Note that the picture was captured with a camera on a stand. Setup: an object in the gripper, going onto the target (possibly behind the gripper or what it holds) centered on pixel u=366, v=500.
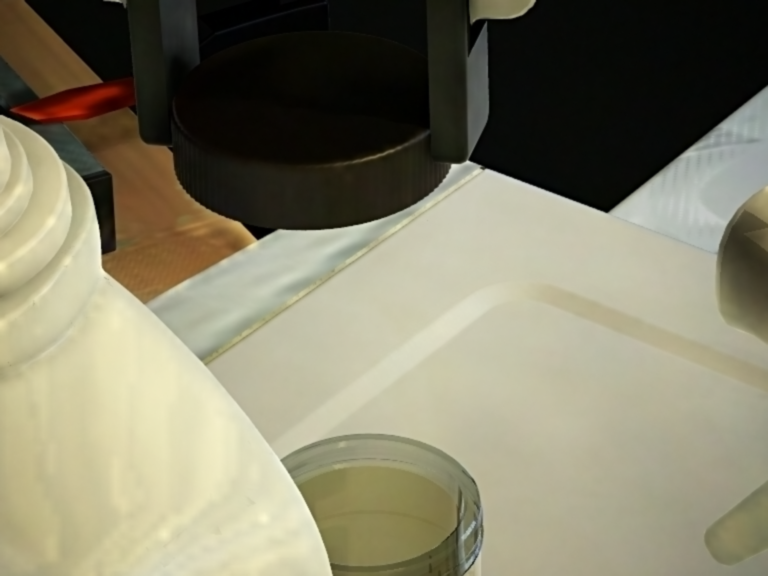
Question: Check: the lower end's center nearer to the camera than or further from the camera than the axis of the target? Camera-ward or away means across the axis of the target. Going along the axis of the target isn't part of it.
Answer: further
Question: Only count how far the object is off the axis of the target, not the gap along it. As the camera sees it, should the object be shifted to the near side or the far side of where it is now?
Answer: the near side
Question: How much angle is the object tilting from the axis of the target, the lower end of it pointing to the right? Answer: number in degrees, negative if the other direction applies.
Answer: 1
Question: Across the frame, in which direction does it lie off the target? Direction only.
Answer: left
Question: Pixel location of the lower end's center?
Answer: [314, 156]
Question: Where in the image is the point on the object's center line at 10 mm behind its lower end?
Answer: [311, 109]
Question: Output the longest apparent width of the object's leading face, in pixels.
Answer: 280
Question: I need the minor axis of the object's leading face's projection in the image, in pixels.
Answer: 142
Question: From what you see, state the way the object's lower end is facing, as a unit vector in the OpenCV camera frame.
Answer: [0.03, 0.83, 0.55]
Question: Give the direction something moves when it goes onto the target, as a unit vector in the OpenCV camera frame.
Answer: [0.02, 0.83, 0.55]
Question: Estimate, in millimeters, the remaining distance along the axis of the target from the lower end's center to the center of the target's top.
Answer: 72.9 mm
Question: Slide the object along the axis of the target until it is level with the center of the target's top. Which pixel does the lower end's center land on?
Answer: [326, 473]
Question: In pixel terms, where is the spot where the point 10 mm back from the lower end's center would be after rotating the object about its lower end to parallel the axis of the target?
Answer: [312, 109]
